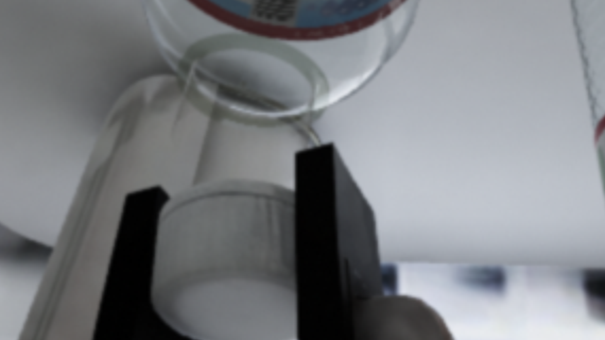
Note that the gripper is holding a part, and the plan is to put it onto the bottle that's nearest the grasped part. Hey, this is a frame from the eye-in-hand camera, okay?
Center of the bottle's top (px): [250, 90]
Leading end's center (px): [241, 227]
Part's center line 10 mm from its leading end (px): [239, 283]
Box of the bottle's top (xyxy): [176, 39, 328, 134]
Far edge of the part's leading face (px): [233, 268]

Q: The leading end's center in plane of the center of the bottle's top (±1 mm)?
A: No
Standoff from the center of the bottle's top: 25.0 mm
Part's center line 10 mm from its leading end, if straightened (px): [230, 284]
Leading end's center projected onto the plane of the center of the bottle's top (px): [265, 108]

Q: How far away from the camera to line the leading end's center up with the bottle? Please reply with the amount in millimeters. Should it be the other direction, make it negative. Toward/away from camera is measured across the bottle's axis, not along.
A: -4.8

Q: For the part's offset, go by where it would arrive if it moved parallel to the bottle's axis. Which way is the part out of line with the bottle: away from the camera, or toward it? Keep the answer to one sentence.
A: It is out of line away from the camera.

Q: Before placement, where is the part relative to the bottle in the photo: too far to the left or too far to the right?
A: It's too far to the right.

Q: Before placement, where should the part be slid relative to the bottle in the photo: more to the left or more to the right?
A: It should be slid more to the left.

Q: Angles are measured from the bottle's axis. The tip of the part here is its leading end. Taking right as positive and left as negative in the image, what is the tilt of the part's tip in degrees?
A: -8°

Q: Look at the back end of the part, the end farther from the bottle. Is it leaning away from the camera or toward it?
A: Toward it

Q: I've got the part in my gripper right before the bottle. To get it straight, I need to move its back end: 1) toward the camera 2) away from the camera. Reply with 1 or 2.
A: 2
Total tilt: 10°
